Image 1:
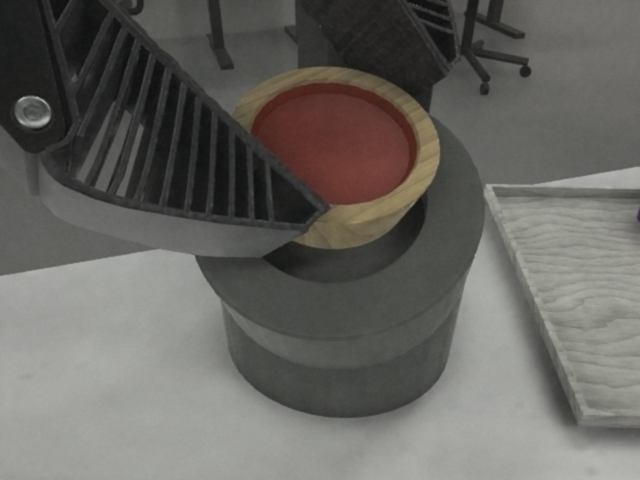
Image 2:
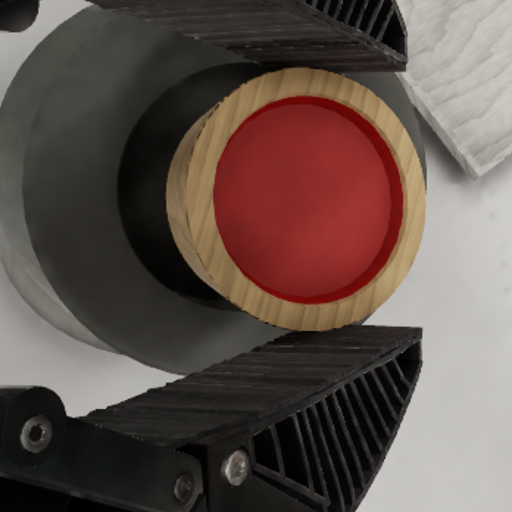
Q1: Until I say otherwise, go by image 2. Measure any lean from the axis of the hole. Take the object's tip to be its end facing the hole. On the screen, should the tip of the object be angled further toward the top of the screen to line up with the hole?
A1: Yes

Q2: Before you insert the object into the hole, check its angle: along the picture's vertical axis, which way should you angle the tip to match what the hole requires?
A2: Up

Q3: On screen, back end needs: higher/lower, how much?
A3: Lower, 10.5°

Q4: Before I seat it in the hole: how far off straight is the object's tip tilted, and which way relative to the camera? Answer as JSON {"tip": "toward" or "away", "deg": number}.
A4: {"tip": "toward", "deg": 2.0}

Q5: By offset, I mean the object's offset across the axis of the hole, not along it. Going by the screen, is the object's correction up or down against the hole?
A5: The correction is up on the screen.
